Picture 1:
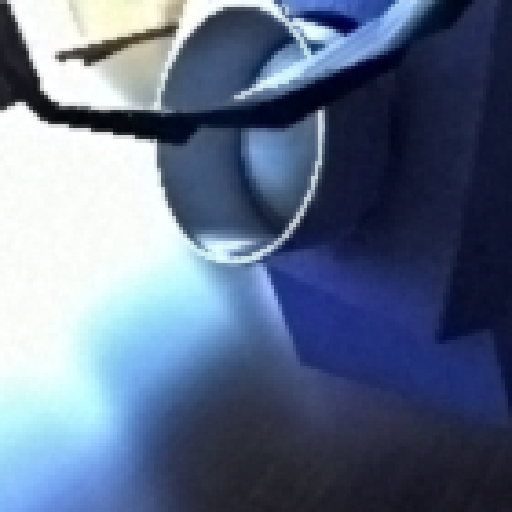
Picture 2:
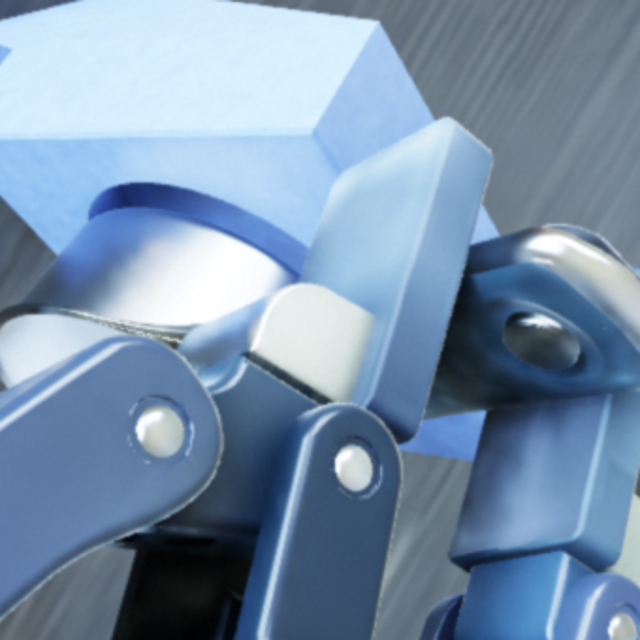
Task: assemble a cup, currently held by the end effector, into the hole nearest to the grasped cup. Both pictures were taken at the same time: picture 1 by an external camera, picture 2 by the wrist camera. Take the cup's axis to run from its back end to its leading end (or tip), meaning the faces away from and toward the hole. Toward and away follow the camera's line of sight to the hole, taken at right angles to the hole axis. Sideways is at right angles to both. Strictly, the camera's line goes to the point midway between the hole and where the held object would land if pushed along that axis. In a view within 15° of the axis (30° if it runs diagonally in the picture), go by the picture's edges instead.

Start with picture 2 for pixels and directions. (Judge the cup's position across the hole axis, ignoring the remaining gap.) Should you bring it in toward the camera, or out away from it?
In toward the camera

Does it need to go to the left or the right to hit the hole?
right

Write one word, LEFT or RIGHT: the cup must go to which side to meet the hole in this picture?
RIGHT

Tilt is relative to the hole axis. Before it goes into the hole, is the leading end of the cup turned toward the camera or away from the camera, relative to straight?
away

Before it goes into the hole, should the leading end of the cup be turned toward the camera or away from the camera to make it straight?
toward

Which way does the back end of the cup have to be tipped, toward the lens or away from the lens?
Away from the lens
